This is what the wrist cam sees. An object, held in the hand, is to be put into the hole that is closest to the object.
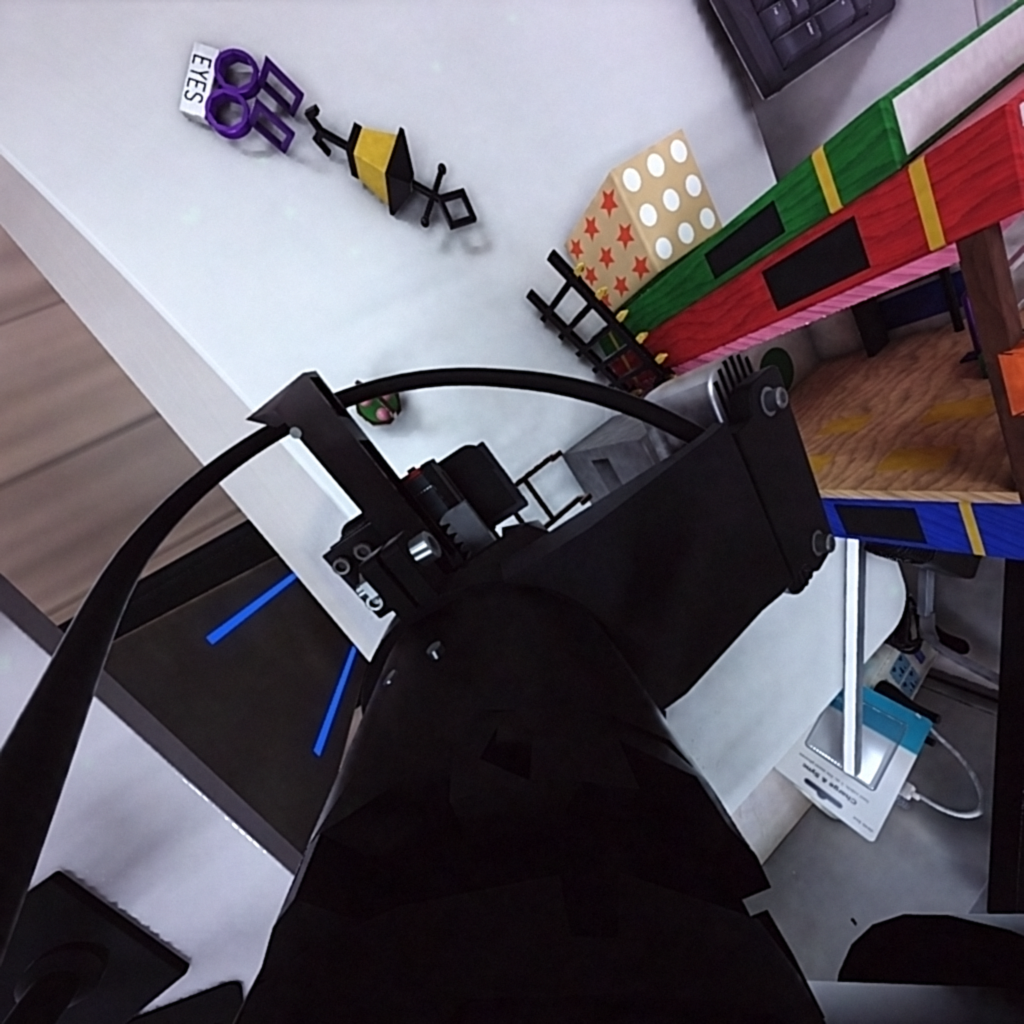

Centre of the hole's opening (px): [613, 484]
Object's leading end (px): [570, 475]
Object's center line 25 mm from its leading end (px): [540, 500]
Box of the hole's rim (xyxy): [591, 458, 636, 508]
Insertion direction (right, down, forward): [0.78, -0.59, 0.19]
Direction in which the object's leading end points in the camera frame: [0.75, -0.61, 0.26]
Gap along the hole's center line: 19.6 mm
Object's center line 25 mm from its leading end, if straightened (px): [539, 499]
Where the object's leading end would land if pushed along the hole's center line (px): [594, 457]
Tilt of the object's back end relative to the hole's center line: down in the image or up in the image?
Down
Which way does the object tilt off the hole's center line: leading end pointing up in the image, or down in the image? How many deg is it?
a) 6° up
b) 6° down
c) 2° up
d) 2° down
c
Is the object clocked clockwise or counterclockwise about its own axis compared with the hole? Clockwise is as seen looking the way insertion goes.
Counterclockwise
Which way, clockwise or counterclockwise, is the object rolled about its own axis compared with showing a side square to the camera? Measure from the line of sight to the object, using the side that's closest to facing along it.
Clockwise
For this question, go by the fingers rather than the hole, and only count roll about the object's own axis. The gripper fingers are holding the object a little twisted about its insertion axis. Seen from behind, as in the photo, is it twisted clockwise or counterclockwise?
Counterclockwise
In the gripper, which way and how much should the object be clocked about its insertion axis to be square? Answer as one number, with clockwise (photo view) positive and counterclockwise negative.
5°
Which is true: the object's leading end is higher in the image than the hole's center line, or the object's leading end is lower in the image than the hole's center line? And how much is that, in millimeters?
20.0 mm higher
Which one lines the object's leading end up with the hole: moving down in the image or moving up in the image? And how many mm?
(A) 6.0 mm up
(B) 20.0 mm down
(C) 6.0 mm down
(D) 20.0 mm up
B
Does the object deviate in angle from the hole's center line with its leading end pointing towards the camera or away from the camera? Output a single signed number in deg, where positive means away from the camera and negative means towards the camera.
4
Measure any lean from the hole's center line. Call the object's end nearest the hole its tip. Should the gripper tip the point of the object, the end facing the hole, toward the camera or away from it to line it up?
Toward the camera
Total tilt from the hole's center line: 5°
